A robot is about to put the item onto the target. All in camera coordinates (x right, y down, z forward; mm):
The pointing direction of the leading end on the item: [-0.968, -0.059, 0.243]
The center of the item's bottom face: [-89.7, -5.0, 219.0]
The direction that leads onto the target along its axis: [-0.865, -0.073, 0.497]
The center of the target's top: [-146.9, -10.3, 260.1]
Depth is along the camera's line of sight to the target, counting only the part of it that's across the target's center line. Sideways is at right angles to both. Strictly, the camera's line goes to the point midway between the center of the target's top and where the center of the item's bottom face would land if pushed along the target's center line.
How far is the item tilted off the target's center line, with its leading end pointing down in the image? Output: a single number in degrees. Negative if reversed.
1.5
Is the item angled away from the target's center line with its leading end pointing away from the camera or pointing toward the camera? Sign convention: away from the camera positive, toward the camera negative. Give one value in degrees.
-15.7
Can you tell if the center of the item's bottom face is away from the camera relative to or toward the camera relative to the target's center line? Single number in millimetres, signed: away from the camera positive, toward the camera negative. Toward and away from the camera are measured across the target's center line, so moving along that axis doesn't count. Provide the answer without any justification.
-7.2
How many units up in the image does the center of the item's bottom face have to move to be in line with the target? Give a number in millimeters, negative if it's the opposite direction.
0.6
